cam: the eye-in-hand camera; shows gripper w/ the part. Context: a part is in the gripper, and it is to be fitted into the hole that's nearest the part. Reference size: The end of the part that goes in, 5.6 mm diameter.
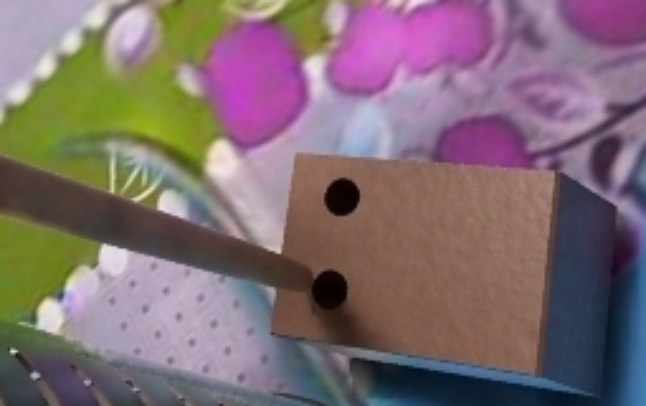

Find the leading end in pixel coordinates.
[303, 279]
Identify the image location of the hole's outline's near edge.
[347, 295]
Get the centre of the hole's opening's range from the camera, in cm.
27.6 cm
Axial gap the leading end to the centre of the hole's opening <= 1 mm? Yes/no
no
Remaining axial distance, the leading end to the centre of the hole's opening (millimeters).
3.6 mm
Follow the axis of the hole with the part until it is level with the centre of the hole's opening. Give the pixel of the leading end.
[313, 282]
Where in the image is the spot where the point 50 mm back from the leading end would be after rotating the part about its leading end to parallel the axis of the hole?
[145, 224]
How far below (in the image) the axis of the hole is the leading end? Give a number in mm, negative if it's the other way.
-0.2
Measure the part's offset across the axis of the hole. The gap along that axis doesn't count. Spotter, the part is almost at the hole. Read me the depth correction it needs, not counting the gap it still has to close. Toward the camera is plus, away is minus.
+3.3 mm
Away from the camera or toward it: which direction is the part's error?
Away from the camera.
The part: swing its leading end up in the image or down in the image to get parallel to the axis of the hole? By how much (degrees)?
down, 0.7°
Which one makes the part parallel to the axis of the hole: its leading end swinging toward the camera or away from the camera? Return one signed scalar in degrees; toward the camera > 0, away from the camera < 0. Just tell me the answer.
11.2
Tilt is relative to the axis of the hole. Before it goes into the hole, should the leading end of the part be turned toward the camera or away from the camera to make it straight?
toward
